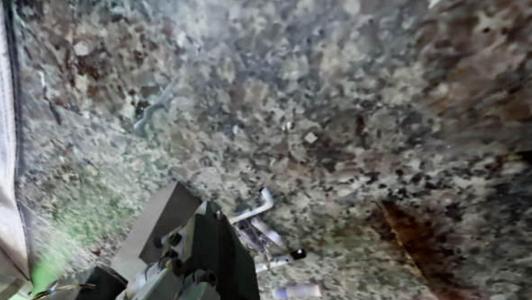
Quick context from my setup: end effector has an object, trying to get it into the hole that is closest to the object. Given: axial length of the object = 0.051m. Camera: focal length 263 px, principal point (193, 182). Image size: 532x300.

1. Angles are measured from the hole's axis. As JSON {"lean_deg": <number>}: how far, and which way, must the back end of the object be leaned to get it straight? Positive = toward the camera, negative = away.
{"lean_deg": -2}
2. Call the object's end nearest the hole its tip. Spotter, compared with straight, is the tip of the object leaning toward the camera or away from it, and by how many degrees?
Away from the camera, 2°
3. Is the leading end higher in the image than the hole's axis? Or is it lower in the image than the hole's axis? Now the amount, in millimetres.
lower, 1.4 mm
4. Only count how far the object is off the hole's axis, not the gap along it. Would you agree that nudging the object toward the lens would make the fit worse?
No
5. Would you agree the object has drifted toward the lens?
No
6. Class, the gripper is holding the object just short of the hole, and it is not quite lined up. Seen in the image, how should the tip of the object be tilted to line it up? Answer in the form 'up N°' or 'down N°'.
up 10°
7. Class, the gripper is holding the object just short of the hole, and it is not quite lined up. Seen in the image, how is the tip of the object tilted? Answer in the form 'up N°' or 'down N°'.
down 10°
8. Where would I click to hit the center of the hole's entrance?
(158, 242)
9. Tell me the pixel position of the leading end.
(165, 242)
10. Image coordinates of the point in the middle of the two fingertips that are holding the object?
(210, 209)
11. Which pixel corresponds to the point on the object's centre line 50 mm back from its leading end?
(217, 208)
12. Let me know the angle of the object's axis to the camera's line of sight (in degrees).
42 deg
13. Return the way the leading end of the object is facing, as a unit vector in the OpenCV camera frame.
[-0.63, 0.51, 0.58]
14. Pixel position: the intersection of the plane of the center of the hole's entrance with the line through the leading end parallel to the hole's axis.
(161, 243)
